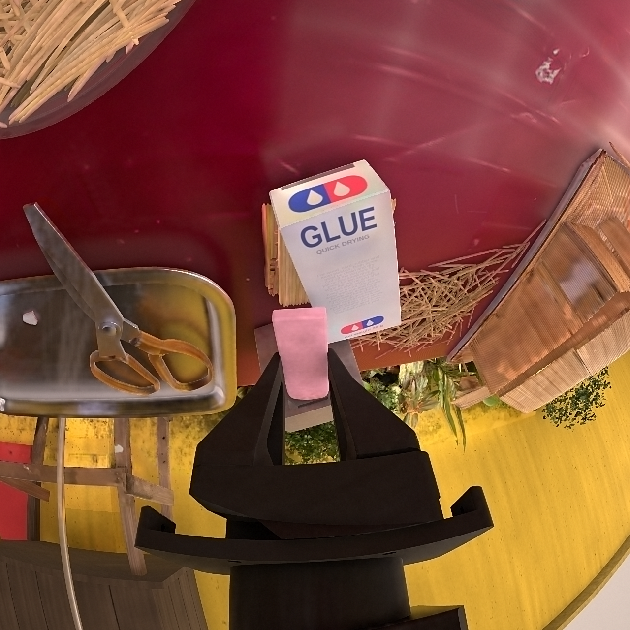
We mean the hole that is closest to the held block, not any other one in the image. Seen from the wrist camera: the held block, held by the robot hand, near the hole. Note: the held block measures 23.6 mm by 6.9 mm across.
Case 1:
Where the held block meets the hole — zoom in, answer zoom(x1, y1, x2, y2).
zoom(230, 270, 400, 440)
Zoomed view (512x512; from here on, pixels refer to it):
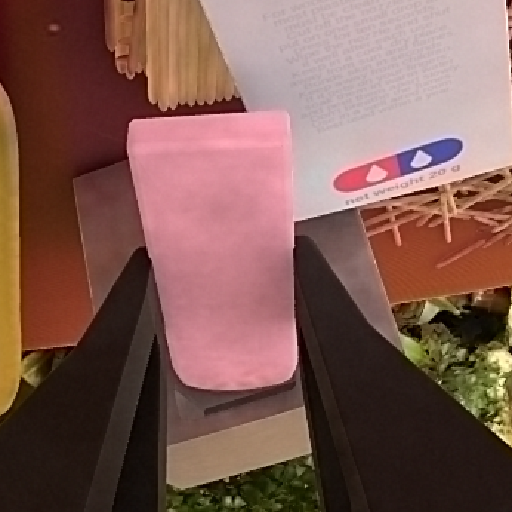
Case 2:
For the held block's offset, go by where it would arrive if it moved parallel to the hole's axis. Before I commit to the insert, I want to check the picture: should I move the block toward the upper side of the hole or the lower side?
Move it toward the lower side in the picture.
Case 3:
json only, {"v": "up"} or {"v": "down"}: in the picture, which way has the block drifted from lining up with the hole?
{"v": "up"}
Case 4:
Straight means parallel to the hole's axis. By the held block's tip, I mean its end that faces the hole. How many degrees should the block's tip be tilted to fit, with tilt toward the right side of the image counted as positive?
10°
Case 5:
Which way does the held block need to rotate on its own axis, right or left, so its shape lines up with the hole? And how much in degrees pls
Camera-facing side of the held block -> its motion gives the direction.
Right, 9°
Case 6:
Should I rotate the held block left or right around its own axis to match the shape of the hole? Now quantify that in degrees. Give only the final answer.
Right, 9°
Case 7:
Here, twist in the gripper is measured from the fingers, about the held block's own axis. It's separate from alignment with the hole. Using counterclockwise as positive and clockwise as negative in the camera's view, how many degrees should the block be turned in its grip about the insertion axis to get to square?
+2°
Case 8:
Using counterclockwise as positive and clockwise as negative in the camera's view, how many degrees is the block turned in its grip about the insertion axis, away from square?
-2°
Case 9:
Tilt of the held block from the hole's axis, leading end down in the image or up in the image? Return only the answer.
Down
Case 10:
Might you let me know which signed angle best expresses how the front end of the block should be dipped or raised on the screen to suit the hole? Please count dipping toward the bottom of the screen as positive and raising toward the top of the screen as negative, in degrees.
-17°
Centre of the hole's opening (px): [234, 386]
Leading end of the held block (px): [238, 378]
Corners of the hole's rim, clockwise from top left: [172, 385], [288, 349], [298, 387], [180, 422]
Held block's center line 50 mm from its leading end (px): [216, 205]
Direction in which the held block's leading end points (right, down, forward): [0.05, 0.73, 0.68]
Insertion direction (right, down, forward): [0.24, 0.49, 0.84]
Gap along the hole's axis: 4 mm
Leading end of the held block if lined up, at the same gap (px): [228, 381]
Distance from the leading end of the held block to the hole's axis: 2 mm
